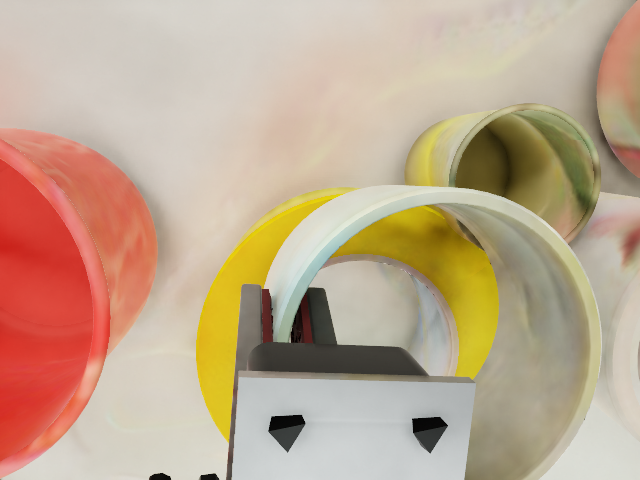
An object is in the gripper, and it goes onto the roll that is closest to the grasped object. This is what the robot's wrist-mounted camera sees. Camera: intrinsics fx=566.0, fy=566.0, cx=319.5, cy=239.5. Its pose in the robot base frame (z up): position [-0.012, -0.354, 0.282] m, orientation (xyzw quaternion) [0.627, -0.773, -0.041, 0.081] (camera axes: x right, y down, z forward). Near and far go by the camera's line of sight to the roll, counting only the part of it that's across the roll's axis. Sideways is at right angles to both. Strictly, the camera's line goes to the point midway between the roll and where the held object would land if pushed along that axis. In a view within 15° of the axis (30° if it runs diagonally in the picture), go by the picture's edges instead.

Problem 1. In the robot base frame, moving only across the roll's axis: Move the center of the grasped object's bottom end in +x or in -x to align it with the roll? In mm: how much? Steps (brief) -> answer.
Move right ≈ -17.4 mm, along [0.26, -0.97, 0.00]
Move away from the camera ≈ 22.1 mm, along [-0.97, -0.26, 0.00]
x: -17.4 × 0.26 + 22.1 × -0.97 = -26.0 mm
So: 26.0 mm -x

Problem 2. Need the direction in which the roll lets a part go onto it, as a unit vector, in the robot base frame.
[0.00, 0.00, -1.00]

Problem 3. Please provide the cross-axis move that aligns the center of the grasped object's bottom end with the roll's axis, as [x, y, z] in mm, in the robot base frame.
[-25.8, 11.1, 0.0]

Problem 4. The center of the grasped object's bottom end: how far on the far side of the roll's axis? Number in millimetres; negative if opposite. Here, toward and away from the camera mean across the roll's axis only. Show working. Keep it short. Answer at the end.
Leading end at [389, 313], roll at [358, 354]
Gap along the axis ≈ 32.9 mm
Pushed straight on, it lands at [373, 290]
Its miss has a component of 50.8 px toward the camera
Scale that way ≈ 2.3 px/mm
Offset = 50.8 / 2.3 = 22.1 mm
So: -22.1

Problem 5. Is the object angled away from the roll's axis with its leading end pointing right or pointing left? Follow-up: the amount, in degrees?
5° left

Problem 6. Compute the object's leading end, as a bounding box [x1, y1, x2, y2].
[261, 186, 508, 435]

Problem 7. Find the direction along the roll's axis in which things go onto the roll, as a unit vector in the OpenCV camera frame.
[-0.07, -0.17, 0.98]

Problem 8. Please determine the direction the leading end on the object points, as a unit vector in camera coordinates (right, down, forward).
[-0.15, -0.11, 0.98]

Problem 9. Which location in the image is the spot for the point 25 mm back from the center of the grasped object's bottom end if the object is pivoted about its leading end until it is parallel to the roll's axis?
[404, 336]
